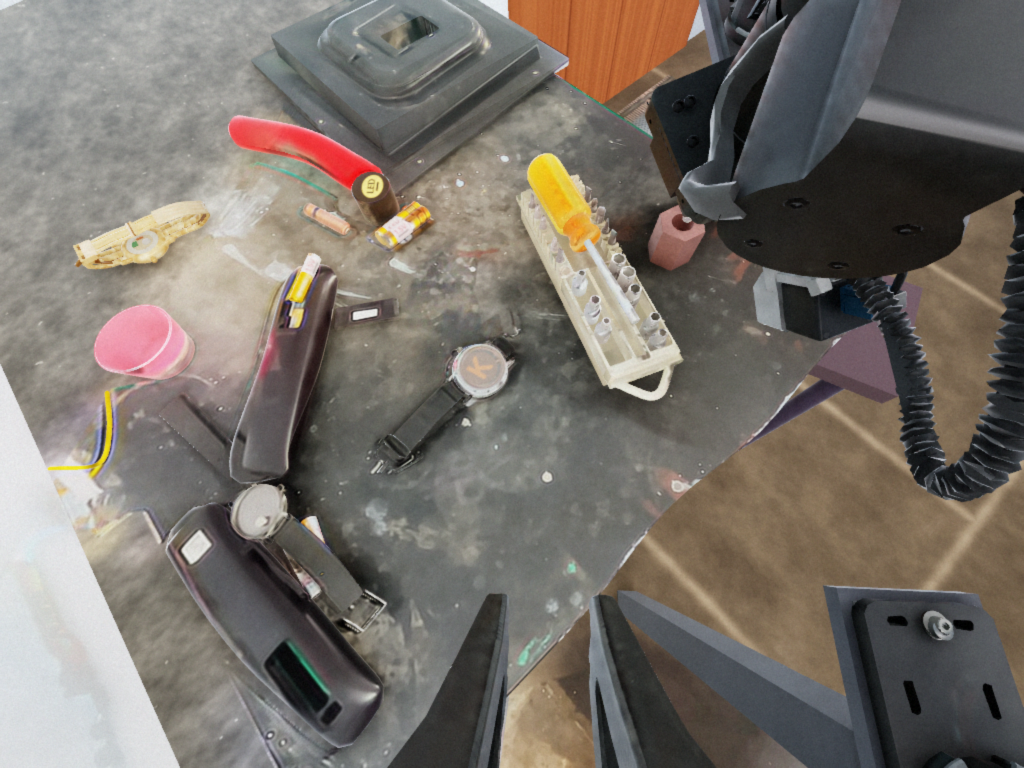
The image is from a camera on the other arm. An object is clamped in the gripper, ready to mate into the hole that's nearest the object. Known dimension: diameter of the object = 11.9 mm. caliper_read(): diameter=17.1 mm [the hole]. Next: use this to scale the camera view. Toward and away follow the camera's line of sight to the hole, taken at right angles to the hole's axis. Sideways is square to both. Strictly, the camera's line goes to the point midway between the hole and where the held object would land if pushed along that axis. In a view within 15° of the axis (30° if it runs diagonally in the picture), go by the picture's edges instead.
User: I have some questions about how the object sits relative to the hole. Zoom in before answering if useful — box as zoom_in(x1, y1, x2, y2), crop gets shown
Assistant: zoom_in(630, 180, 730, 280)
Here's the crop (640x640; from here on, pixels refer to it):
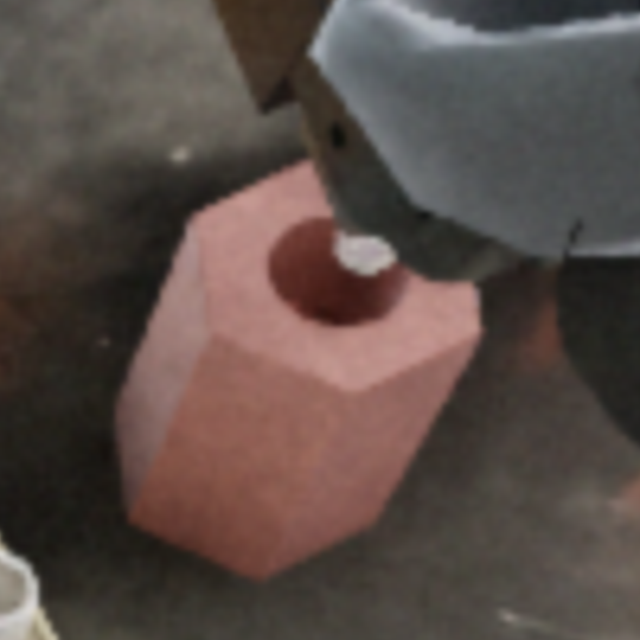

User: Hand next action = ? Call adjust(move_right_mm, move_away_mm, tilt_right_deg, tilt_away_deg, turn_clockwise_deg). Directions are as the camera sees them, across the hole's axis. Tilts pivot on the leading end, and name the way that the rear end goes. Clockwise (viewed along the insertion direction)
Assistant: adjust(-1.5, 3.4, -8, 15, 0)

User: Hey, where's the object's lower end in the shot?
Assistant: (363, 247)

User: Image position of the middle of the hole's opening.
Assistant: (337, 271)

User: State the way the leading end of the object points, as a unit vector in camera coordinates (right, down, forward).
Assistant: [0.03, 0.07, 1.00]

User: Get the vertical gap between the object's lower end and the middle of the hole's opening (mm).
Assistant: 8.0

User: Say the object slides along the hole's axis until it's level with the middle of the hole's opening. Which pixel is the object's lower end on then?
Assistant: (340, 295)
